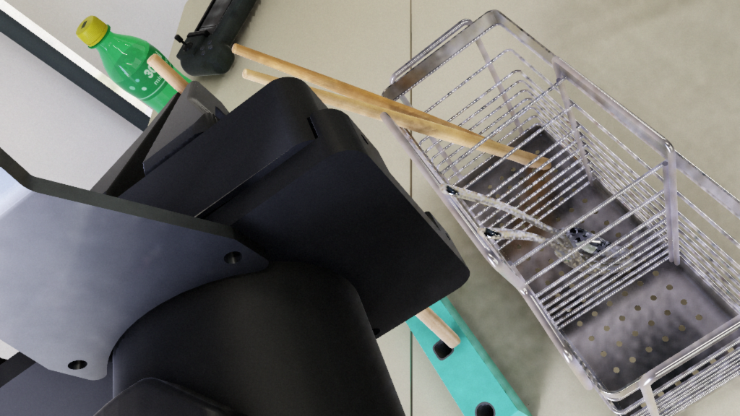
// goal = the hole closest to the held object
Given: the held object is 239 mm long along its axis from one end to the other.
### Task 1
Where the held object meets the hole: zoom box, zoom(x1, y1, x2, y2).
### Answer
zoom(400, 310, 500, 410)
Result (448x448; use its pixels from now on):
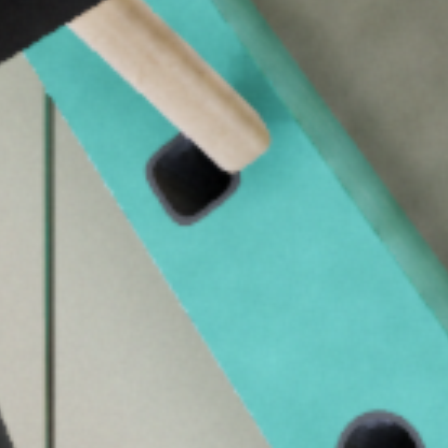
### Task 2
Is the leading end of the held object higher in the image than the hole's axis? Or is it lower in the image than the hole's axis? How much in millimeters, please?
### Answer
higher, 3.3 mm
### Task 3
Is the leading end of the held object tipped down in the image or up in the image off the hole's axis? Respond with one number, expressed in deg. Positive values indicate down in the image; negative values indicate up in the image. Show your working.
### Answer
Leading end at (240, 140)
30 mm back along its center line: (144, 50)
If it were straight, that would be at (158, 82)
The difference has a component of 35.0 px up in the image
At about 7.43 px/mm, that's 35.0 / 7.43 = 4.7 mm
Its back end leans asin(4.7 / 30) = 9° that way, so its leading end points down in the image
=> 9
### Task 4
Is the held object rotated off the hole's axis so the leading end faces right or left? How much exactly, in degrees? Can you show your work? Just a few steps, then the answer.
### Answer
Leading end at (240, 140)
30 mm back along its center line: (144, 50)
If it were straight, that would be at (158, 82)
The difference has a component of 13.3 px left
At about 7.2 px/mm, that's 13.3 / 7.2 = 1.8 mm
Its back end leans asin(1.8 / 30) = 3° that way, so its leading end points right
=> right, 3 deg
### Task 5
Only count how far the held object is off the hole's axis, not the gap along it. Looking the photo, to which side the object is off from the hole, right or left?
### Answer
Right
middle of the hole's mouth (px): (192, 174)
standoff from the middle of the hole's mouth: 2.0 mm
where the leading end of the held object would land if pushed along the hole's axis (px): (244, 143)
